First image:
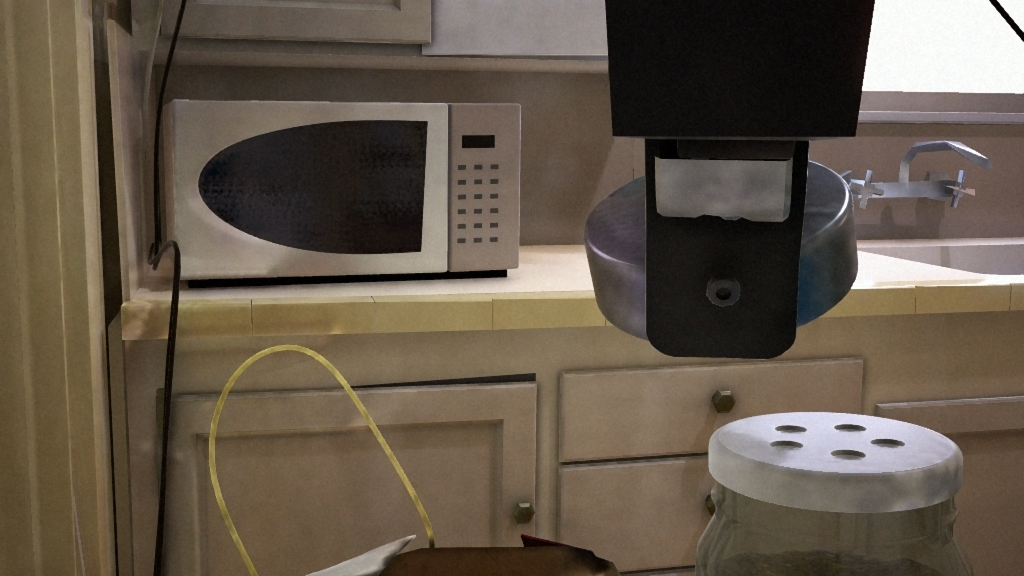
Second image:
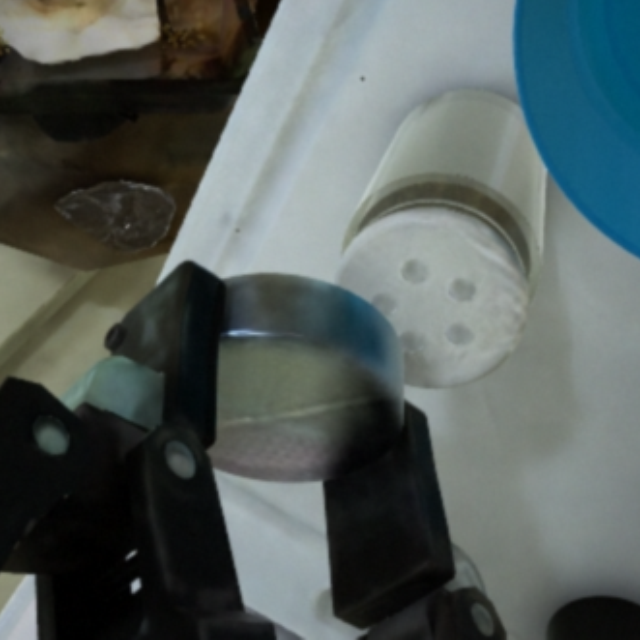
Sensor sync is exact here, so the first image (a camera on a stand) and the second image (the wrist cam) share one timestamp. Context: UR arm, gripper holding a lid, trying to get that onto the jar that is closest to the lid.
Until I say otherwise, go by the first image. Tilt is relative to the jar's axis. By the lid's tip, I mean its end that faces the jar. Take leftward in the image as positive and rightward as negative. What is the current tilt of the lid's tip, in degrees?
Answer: -7°
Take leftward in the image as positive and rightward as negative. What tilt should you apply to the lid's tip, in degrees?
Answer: 7°
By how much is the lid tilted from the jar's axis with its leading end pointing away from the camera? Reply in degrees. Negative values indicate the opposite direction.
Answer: 22
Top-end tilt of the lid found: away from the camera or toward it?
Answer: The top end is tilted 22° toward the camera.
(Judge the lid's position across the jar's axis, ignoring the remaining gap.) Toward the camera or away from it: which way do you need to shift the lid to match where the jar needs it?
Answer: Toward
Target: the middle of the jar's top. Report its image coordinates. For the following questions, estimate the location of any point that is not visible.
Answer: (832, 439)
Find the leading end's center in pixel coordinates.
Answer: (723, 279)
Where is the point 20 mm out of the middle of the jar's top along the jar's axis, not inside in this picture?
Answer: (834, 314)
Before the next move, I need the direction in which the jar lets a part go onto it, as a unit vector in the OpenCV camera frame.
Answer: [0.02, 0.99, 0.13]
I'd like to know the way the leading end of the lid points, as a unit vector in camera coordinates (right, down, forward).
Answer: [0.21, 0.87, 0.45]
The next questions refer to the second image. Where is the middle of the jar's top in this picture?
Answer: (425, 308)
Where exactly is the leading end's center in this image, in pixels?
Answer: (280, 354)
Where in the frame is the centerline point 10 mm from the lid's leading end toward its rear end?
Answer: (275, 399)
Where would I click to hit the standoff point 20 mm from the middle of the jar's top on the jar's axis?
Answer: (411, 359)
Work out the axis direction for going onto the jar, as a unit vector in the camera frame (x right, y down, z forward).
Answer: [0.30, -0.44, 0.85]
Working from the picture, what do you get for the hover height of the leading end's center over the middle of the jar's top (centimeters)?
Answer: 2.4 cm
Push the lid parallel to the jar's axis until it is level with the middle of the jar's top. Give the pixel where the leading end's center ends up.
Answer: (310, 297)
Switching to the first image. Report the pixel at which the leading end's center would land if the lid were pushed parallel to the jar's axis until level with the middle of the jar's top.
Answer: (723, 412)
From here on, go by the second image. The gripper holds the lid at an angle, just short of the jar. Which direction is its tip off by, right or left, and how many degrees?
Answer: Left, 15 degrees
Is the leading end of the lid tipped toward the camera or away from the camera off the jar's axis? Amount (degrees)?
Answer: toward, 17°
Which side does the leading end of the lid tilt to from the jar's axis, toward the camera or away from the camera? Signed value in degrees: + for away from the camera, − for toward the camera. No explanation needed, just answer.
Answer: -17
